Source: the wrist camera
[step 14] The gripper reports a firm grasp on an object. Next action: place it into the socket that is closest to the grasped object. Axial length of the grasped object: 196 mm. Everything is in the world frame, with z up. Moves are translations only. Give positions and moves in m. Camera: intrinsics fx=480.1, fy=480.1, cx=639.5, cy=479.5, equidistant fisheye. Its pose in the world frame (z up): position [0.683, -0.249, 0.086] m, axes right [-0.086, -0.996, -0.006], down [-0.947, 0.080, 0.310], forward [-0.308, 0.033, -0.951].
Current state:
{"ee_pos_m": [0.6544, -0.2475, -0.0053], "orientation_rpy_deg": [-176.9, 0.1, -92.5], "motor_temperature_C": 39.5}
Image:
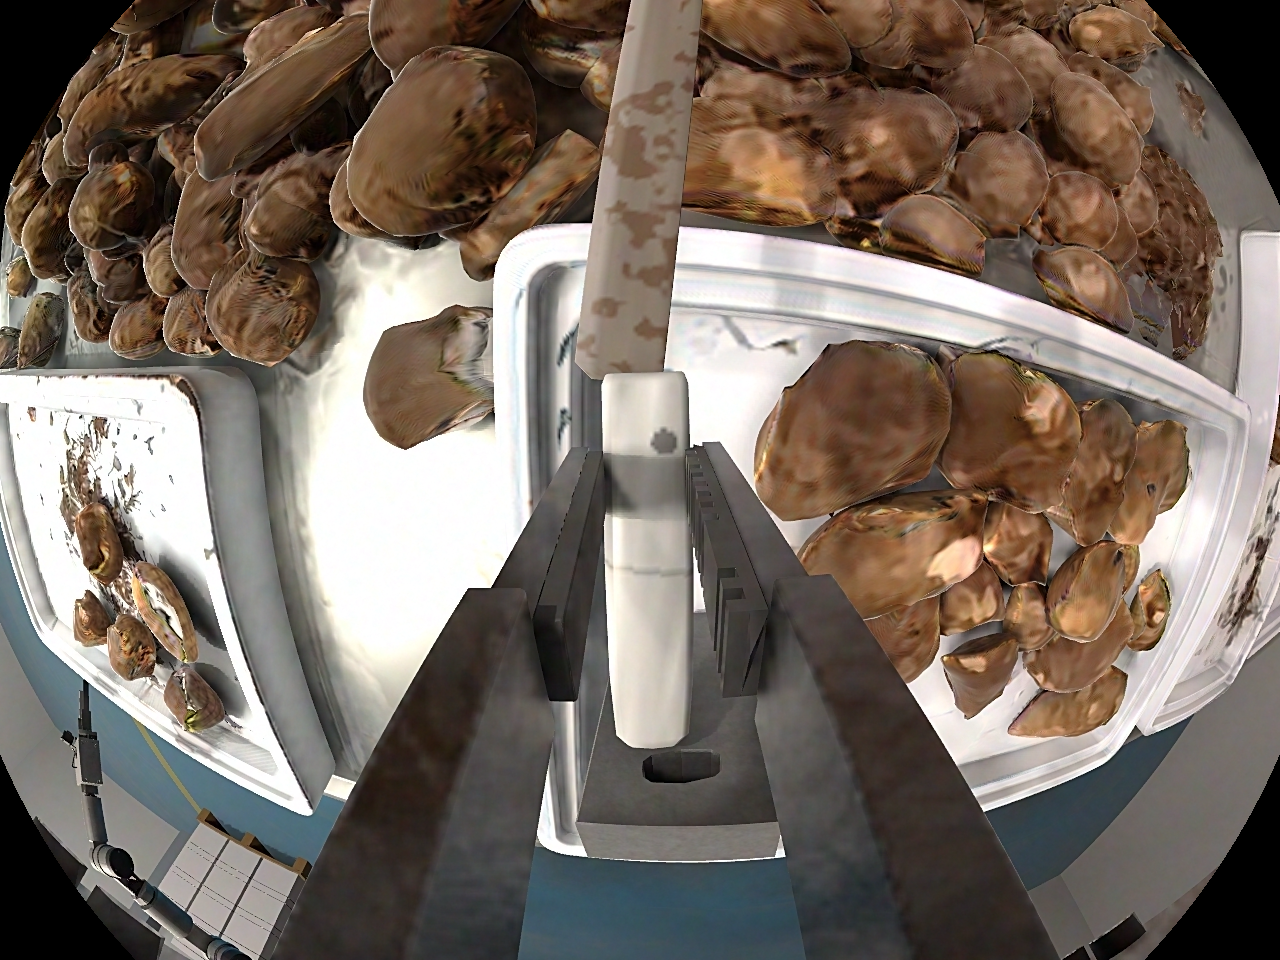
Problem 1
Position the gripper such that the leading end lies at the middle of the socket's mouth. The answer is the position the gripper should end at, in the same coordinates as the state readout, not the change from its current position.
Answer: [0.6438, -0.2553, -0.0044]

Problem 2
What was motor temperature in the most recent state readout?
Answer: 39.5 C
